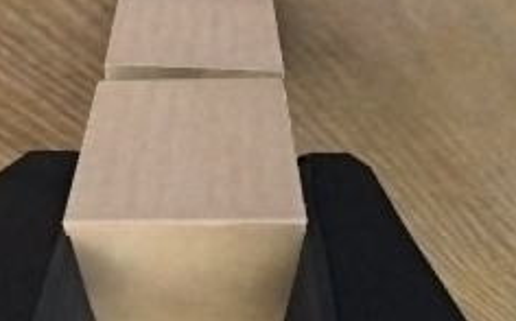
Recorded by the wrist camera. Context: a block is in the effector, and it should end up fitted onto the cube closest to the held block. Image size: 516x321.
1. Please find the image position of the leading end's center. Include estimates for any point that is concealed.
(193, 142)
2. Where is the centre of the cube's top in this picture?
(192, 133)
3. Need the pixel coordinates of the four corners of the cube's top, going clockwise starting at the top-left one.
(103, 63), (286, 71), (263, 188), (117, 183)
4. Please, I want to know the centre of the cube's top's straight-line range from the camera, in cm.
9.8 cm
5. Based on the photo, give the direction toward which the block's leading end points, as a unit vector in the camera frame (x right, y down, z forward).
[0.00, -0.73, 0.69]
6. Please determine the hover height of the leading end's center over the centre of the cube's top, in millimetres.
4 mm
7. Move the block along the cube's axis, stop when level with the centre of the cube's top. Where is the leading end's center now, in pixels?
(193, 126)
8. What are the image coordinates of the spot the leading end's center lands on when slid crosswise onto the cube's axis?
(191, 150)
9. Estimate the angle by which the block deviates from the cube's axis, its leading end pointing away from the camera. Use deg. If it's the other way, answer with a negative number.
+1
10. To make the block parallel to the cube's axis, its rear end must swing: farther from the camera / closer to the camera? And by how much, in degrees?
Farther, 1°
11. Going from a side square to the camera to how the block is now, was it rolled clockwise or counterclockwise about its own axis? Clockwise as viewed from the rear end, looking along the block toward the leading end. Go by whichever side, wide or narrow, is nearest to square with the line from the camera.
Counterclockwise
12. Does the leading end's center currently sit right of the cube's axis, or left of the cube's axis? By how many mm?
0 mm
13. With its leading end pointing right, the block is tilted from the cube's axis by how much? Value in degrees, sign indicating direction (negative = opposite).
0
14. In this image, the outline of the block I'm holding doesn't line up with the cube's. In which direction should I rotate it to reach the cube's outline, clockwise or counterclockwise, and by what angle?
Clockwise, 4°.
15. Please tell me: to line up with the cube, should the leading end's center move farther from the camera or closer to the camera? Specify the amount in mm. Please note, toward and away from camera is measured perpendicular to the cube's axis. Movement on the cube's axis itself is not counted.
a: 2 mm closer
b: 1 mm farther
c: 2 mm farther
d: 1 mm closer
c
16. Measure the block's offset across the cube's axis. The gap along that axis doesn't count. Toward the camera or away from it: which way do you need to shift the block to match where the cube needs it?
Away
